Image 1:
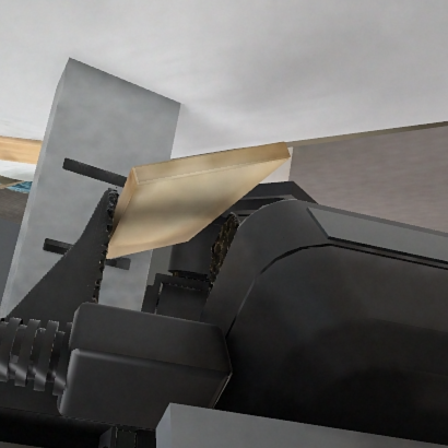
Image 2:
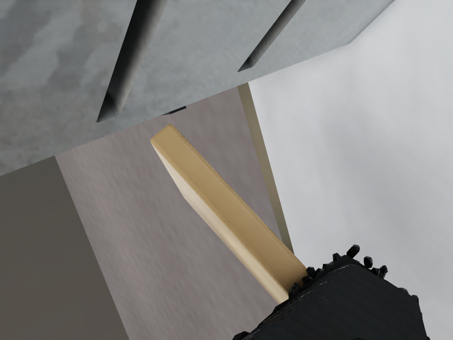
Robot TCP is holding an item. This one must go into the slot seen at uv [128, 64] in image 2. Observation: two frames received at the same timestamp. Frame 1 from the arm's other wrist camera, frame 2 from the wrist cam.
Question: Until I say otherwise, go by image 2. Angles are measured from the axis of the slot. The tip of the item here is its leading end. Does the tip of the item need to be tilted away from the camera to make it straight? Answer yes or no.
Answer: no
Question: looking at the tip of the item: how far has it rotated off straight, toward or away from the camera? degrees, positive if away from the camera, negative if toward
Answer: +9°
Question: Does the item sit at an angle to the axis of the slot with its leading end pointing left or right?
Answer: Left
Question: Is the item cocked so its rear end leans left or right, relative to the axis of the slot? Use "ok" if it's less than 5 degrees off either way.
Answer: Right
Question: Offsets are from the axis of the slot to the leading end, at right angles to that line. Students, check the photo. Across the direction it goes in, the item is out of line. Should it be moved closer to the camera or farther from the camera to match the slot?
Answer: Closer
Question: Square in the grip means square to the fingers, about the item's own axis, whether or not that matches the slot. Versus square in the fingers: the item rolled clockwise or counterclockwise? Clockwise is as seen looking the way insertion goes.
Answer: Counterclockwise
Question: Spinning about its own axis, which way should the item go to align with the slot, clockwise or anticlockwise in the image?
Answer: It should go clockwise.
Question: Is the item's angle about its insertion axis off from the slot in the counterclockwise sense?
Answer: Yes.
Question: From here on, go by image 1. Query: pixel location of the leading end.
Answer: [144, 245]
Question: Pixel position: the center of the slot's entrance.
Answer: [88, 254]
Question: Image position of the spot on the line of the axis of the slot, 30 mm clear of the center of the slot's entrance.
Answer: [105, 251]
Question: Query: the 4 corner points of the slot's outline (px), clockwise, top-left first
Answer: [45, 237], [131, 259], [128, 270], [42, 250]
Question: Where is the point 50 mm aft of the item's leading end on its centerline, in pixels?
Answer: [169, 215]
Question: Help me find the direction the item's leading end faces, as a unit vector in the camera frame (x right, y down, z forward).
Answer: [-0.18, 0.26, 0.95]
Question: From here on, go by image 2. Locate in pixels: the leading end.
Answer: [177, 166]
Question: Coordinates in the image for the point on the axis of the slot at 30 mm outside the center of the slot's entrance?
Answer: [203, 194]
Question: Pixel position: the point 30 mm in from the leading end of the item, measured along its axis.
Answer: [261, 258]
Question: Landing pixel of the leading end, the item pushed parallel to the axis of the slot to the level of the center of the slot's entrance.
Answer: [142, 104]
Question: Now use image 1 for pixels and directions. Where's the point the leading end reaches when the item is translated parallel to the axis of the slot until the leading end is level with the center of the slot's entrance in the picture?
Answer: [131, 247]
